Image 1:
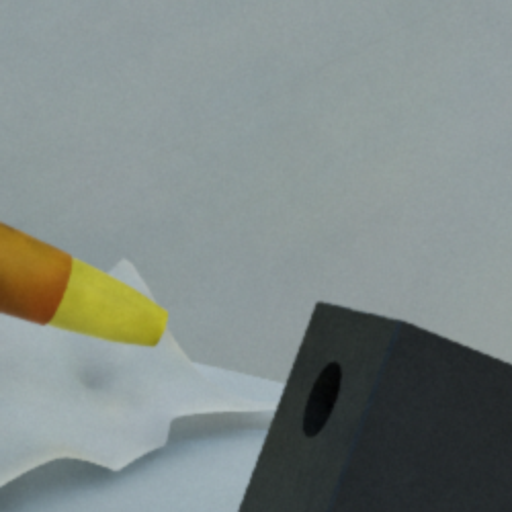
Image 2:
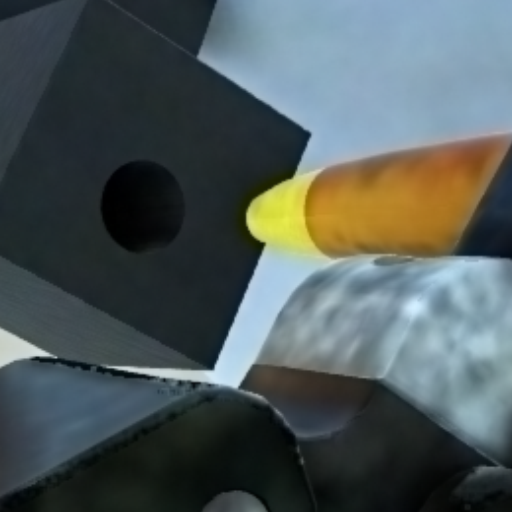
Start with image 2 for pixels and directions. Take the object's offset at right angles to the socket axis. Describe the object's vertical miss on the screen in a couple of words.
Too far down

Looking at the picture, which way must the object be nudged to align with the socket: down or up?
Up

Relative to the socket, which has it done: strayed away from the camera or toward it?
away

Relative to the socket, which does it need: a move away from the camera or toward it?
toward

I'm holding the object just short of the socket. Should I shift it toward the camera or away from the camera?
I should shift it toward the camera.
